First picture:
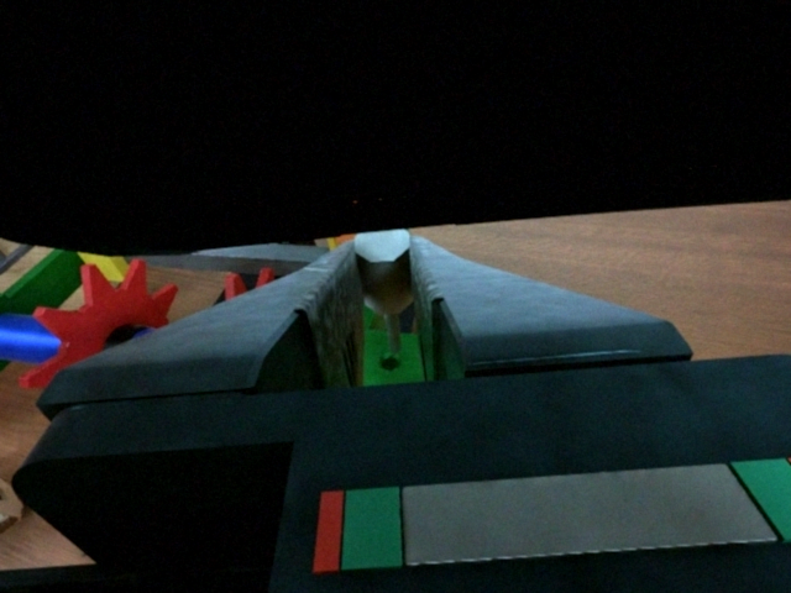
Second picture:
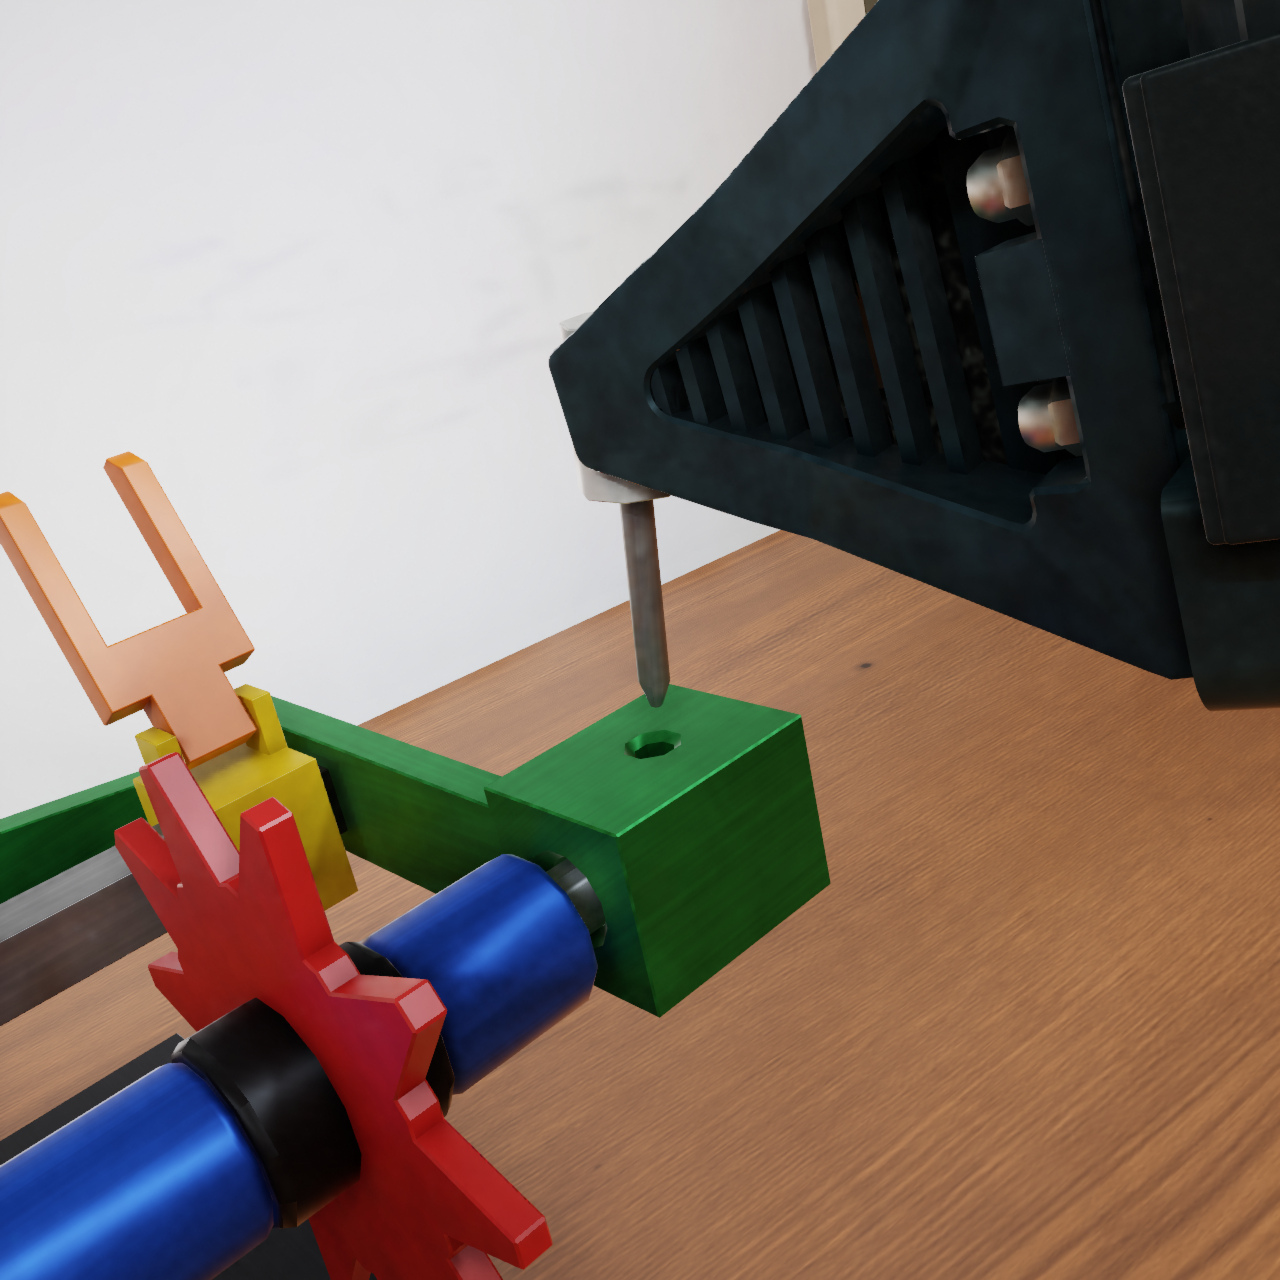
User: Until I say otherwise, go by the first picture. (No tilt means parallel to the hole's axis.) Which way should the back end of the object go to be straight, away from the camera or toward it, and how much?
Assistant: Away from the camera, 6 degrees.

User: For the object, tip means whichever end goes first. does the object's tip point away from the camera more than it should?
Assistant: yes

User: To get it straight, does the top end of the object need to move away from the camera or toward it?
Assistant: Away

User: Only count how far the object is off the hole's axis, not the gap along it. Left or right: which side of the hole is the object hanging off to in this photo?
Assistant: right
